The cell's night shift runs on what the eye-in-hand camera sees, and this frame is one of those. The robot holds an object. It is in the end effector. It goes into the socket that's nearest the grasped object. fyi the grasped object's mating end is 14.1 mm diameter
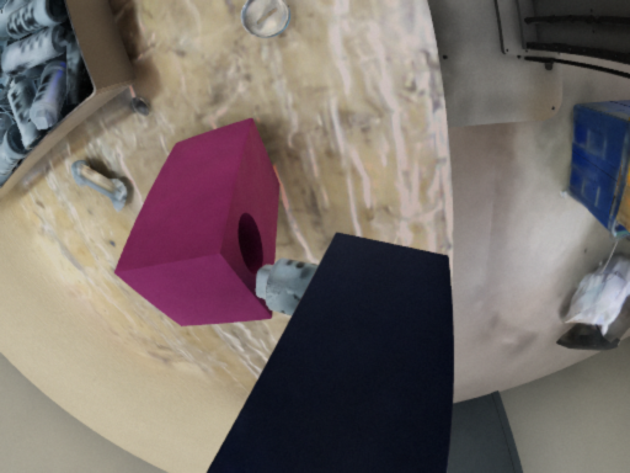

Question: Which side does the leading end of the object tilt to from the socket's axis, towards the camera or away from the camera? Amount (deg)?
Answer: Away, 4.6°

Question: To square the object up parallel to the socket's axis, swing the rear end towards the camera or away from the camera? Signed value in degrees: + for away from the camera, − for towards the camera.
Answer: +4.6

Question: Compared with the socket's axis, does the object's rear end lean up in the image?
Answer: No

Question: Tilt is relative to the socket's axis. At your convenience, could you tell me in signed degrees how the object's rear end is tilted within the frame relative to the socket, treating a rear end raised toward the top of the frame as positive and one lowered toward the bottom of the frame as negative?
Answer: -20.5°

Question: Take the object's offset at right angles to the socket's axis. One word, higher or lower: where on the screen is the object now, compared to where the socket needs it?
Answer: lower

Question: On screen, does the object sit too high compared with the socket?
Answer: No

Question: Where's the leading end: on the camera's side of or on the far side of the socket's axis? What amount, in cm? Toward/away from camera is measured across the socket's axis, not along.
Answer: Camera's side, 0.47 cm

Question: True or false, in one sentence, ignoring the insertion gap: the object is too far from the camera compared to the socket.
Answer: False, it is not too far from the camera.
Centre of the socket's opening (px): [251, 243]
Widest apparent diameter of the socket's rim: 63 px
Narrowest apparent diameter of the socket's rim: 22 px
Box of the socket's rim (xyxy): [238, 212, 262, 274]
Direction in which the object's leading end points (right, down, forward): [-0.96, -0.18, 0.23]
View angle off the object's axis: 68.0°
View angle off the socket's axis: 69.0°
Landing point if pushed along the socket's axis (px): [251, 281]
